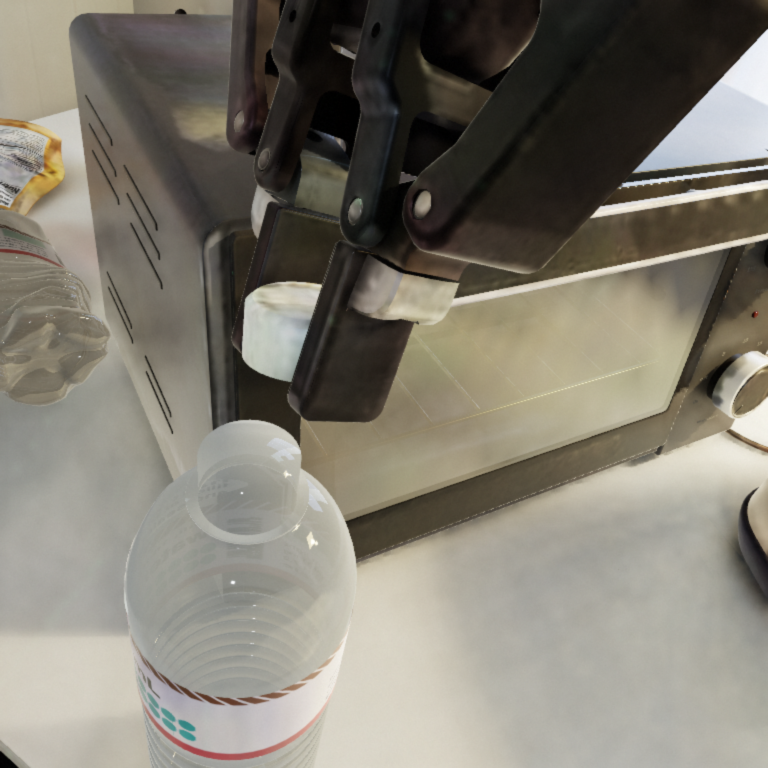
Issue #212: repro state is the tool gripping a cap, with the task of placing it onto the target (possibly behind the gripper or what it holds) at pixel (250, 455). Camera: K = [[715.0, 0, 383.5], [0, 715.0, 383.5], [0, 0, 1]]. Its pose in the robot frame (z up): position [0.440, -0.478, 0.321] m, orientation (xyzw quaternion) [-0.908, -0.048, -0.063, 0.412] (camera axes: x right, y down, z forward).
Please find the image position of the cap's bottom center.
[301, 357]

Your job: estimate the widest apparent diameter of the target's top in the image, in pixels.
104 px

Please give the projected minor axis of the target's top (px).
76 px

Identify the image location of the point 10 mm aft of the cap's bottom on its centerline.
[305, 316]

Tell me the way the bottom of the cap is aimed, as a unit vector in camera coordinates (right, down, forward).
[-0.14, 0.89, 0.44]

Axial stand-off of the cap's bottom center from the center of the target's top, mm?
20.5 mm

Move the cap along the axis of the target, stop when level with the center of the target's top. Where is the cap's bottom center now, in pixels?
[295, 420]

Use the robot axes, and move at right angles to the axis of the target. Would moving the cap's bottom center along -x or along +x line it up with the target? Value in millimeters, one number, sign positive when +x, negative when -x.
-8.8

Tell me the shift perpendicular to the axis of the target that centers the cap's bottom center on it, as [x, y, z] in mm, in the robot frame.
[-8.8, -13.7, 0.0]

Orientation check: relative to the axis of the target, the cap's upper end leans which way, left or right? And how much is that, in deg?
0 degrees

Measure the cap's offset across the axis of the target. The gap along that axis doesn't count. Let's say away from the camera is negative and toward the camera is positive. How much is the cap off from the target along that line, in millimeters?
-12.8 mm

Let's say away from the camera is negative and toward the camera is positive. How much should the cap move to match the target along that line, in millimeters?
+12.8 mm

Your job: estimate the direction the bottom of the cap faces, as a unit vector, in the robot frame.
[0.02, -0.26, -0.97]

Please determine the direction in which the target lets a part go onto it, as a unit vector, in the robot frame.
[0.00, 0.00, -1.00]

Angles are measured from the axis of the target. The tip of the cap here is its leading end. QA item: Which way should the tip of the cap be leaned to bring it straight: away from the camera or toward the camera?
The tip should be leaned 15° away from the camera.
